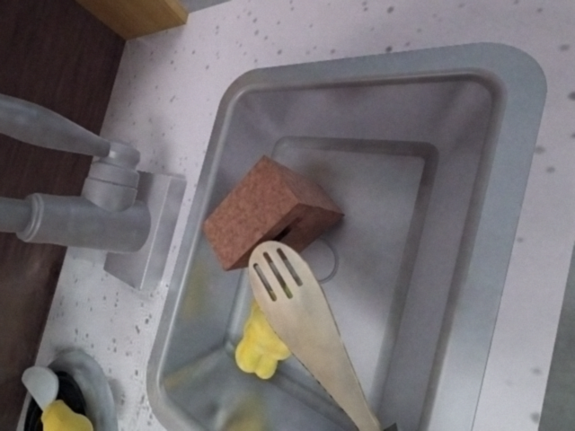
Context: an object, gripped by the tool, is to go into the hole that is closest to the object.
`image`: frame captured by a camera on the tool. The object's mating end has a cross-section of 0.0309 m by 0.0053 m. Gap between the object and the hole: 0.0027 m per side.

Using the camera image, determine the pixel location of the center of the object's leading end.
(259, 244)
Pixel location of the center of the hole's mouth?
(280, 236)
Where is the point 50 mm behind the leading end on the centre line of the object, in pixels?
(311, 331)
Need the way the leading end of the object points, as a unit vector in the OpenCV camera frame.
[-0.53, -0.77, 0.36]
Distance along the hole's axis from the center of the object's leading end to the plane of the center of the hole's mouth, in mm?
2.1 mm
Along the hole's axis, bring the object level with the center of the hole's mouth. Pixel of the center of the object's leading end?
(257, 241)
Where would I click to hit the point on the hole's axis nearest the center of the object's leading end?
(282, 239)
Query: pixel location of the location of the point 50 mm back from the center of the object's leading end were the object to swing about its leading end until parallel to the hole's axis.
(312, 331)
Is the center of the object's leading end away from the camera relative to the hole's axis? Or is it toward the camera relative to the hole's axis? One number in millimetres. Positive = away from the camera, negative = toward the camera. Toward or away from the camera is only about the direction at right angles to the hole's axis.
-13.6
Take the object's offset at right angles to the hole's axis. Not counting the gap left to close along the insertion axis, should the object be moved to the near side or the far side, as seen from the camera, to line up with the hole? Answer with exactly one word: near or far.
far
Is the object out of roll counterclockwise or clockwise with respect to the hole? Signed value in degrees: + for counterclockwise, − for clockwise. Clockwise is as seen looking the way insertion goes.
-19.9
